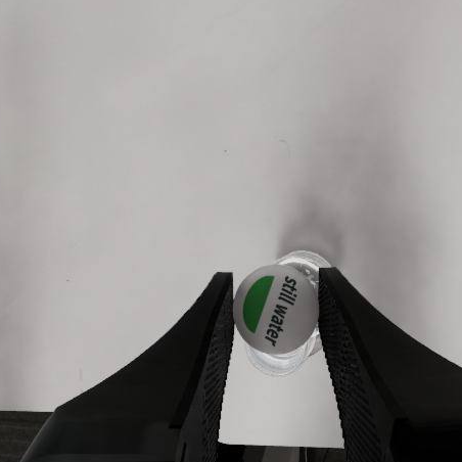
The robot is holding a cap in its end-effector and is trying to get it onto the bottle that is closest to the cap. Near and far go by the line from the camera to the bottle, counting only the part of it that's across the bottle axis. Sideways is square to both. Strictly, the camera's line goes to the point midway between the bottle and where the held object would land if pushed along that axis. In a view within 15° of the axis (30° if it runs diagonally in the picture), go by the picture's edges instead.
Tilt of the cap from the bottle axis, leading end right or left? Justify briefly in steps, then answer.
Leading end at (276, 305)
10 mm back along its center line: (276, 308)
If it were straight, that would be at (272, 310)
The difference has a component of 2.2 px right
At about 2.82 px/mm, that's 2.2 / 2.82 = 0.8 mm
Its tail end leans asin(0.8 / 10) = 5° that way, so its leading end points left
Final answer: left
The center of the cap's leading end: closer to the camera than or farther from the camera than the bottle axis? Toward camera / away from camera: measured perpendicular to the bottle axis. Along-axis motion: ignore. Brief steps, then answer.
Leading end at (276, 305), bottle at (275, 344)
Gap along the axis ≈ 6.5 mm
Pushed straight on, it lands at (278, 301)
Its miss has a component of 38.1 px closer to the camera
Scale that way ≈ 2.47 px/mm
Offset = 38.1 / 2.47 = 15.4 mm
Final answer: closer
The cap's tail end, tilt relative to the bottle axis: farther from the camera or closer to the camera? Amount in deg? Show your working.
Leading end at (276, 305)
10 mm back along its center line: (276, 308)
If it were straight, that would be at (272, 310)
The difference has a component of 4.3 px closer to the camera
At about 2.8 px/mm, that's 4.3 / 2.8 = 1.5 mm
Its tail end leans asin(1.5 / 10) = 9° that way, so its leading end points farther from the camera
Final answer: closer, 9°
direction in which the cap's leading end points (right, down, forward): [-0.01, 0.18, 0.98]
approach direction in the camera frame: [0.14, 0.09, 0.99]
